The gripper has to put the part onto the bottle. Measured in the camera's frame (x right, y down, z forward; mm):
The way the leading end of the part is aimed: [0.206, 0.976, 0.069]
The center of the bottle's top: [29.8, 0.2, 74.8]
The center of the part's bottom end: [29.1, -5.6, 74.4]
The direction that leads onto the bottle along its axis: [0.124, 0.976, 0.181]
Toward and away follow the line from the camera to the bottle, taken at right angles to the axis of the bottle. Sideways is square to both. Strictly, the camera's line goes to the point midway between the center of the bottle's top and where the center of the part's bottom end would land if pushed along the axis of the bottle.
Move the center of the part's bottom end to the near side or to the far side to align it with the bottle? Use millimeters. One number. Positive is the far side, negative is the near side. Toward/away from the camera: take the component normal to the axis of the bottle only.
-0.6
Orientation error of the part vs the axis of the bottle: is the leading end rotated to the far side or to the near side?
Near side
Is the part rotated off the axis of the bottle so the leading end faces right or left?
Right
